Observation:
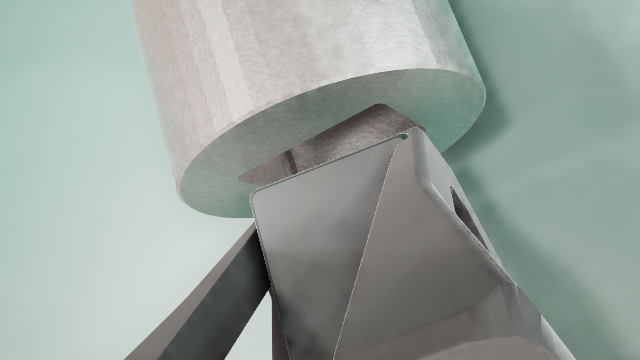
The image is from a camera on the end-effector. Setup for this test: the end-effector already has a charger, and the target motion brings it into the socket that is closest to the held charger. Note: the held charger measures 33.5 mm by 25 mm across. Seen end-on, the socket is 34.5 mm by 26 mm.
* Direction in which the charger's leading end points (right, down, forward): [-0.27, -0.91, 0.32]
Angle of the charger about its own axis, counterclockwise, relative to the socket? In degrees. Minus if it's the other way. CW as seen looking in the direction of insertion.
-9.9
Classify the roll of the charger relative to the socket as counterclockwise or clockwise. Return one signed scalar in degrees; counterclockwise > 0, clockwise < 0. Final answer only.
-9.9
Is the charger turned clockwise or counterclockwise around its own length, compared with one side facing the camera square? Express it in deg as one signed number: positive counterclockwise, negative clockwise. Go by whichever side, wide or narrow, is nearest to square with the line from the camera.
+12.7
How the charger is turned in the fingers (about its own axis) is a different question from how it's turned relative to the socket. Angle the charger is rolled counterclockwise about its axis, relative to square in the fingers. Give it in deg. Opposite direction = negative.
-10.3
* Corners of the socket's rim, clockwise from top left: x=233, y=178, x=380, y=101, x=430, y=131, x=298, y=196
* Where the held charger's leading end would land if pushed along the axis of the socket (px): x=334, y=149
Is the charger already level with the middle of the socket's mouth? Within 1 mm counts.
No
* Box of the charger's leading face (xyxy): [244, 126, 432, 214]
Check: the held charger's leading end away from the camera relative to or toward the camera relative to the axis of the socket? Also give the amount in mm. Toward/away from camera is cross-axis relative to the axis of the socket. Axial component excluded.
2.6 mm toward
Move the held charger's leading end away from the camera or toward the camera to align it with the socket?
Away
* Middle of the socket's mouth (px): x=334, y=154
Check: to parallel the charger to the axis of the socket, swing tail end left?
No
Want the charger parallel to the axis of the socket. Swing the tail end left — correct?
No
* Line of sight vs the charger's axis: 71.5 deg
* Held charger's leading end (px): x=342, y=175
